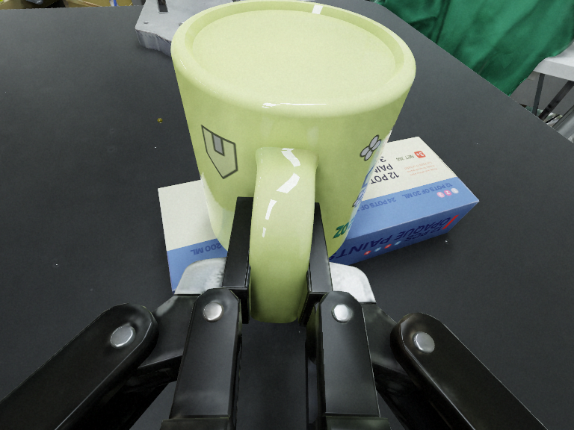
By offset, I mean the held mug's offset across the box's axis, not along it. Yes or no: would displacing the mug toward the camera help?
No
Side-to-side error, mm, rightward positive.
-26.6 mm
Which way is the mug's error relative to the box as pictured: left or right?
Left
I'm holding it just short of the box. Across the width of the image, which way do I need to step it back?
To the right.
